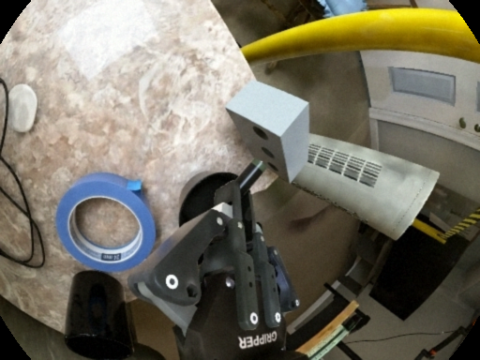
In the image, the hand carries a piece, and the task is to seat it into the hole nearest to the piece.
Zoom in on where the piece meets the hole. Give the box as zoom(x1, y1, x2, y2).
zoom(210, 120, 310, 220)
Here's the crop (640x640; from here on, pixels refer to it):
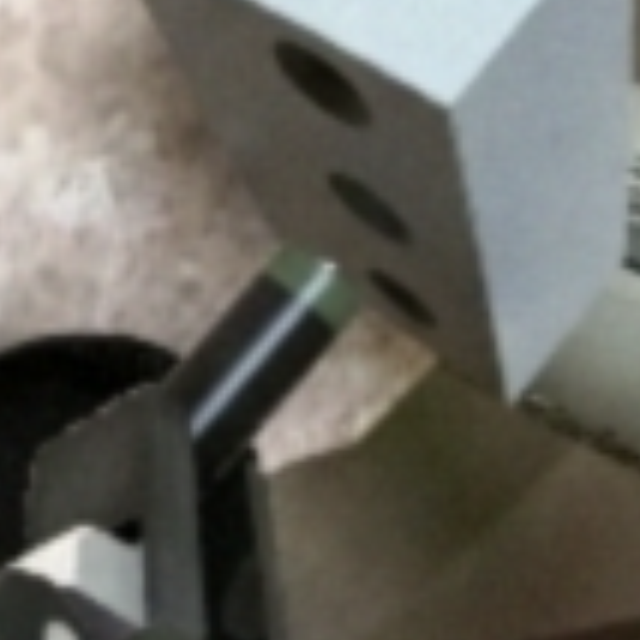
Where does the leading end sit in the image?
(327, 267)
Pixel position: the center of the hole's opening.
(369, 208)
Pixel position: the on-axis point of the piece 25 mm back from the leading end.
(208, 410)
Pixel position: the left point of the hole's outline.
(327, 174)
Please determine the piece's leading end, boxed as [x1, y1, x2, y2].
[287, 233, 368, 300]
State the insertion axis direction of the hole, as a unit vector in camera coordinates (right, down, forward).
[0.64, -0.76, 0.07]
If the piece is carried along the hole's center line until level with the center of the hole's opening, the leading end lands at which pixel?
(383, 200)
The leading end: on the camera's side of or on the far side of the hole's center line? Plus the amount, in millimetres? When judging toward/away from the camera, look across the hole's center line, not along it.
Unclear from this view: somewhere between 18.0 mm to the camera's side and 5.0 mm to the camera's side. I'd look again from closer, or from another side.
